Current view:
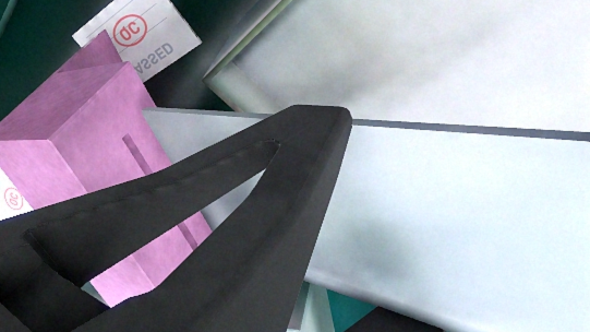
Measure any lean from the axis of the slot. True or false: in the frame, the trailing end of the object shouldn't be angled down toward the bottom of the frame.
True
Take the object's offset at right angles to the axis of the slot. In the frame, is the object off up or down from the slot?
up
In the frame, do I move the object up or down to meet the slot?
down
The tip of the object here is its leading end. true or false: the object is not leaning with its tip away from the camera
false
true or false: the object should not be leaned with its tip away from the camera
true
